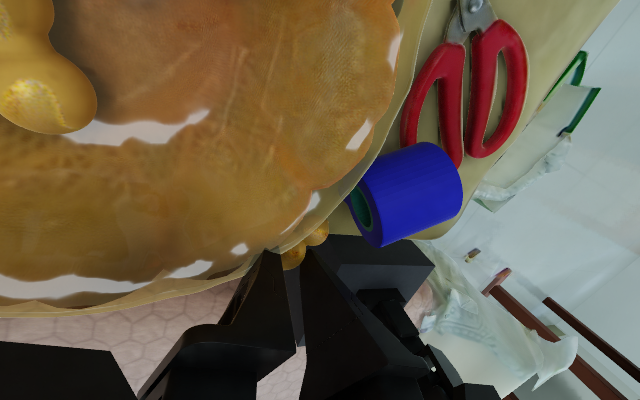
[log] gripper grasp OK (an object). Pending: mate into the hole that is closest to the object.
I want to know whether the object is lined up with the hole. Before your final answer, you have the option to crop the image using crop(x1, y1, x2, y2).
crop(300, 160, 400, 260)
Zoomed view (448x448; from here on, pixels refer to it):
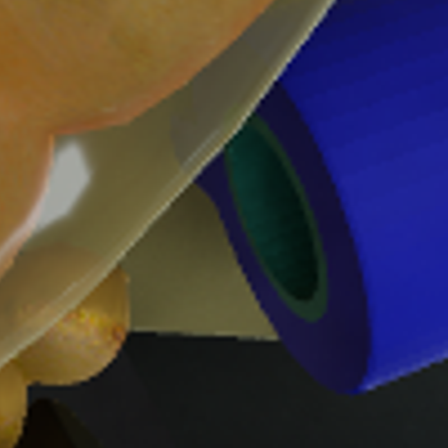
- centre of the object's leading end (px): (124,271)
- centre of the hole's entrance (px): (271,213)
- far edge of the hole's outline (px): (246,222)
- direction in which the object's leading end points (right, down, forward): [0.84, -0.52, 0.11]
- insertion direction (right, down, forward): [0.93, -0.33, 0.16]
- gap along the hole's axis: 21.3 mm
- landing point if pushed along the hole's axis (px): (266,219)

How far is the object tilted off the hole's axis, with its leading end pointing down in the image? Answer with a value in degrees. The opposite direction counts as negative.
-12

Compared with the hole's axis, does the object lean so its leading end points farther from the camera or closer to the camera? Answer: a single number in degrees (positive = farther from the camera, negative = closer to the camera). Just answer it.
-4

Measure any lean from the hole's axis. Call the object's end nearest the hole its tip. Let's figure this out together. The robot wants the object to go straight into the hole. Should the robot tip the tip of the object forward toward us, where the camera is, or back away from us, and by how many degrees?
Back away from us, 4 degrees.

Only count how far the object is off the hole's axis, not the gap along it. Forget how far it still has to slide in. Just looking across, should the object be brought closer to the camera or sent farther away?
closer

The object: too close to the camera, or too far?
Too far
